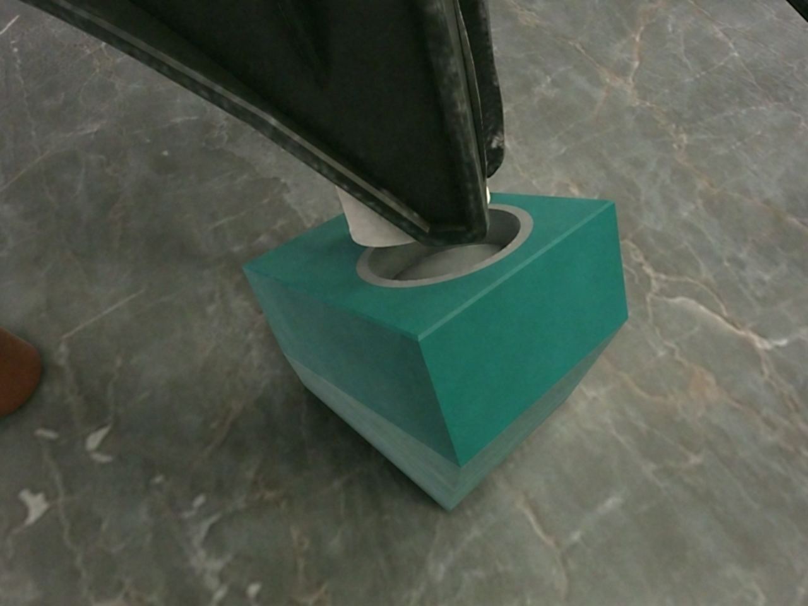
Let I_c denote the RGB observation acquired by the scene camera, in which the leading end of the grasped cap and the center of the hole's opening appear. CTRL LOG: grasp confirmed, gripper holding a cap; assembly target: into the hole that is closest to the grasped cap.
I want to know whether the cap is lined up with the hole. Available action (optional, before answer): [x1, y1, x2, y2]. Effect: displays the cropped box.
[280, 70, 580, 370]
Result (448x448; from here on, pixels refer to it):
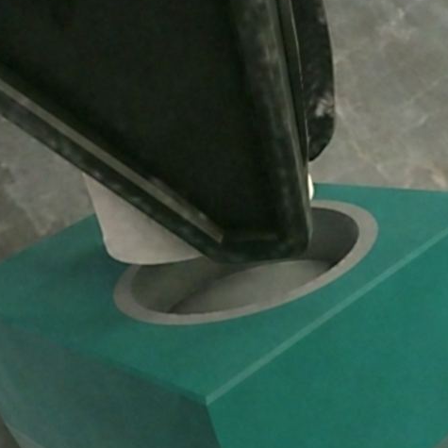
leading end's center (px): (208, 217)
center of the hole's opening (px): (241, 255)
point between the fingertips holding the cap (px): (213, 210)
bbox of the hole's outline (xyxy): [130, 206, 358, 314]
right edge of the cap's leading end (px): (311, 186)
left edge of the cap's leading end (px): (107, 247)
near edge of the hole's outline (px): (256, 303)
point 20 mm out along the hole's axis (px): (203, 119)
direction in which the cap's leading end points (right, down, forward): [0.28, 0.86, 0.44]
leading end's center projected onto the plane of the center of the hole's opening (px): (219, 252)
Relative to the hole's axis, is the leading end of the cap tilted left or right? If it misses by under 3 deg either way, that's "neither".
neither
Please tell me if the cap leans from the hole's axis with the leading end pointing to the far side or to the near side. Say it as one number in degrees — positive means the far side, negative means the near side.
-1
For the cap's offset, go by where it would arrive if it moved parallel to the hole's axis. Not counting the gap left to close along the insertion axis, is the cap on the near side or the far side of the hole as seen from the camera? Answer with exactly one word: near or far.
far
